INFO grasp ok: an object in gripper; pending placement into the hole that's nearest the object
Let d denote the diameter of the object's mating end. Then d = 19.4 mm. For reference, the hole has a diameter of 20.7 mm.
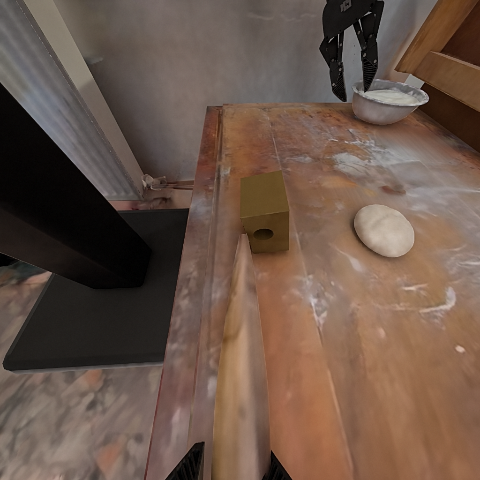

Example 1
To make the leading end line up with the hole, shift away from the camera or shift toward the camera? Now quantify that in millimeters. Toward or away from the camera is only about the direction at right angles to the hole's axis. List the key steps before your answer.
Leading end at (243, 234), hole at (263, 234)
Gap along the axis ≈ 1.1 mm
Pushed straight in, it lands at (243, 234)
Its miss has a component of 1.5 px toward the camera
Scale that way ≈ 0.55 px/mm
Offset = 1.5 / 0.55 = 2.7 mm
=> Away, 2.7 mm
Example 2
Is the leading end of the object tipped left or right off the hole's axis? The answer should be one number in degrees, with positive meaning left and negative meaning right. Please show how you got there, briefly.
Leading end at (243, 234)
50 mm back along its center line: (243, 283)
If it were straight, that would be at (243, 283)
The difference has a component of 0.7 px left
At about 1.18 px/mm, that's 0.7 / 1.18 = 0.6 mm
Its back end leans asin(0.6 / 50) = 1° that way, so its leading end points right
=> -1
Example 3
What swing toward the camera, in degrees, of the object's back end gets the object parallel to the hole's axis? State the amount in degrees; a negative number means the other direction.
0
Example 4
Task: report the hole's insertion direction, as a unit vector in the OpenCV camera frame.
[0.01, -0.85, 0.53]
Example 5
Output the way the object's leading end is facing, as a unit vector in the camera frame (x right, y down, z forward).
[0.02, -0.84, 0.54]
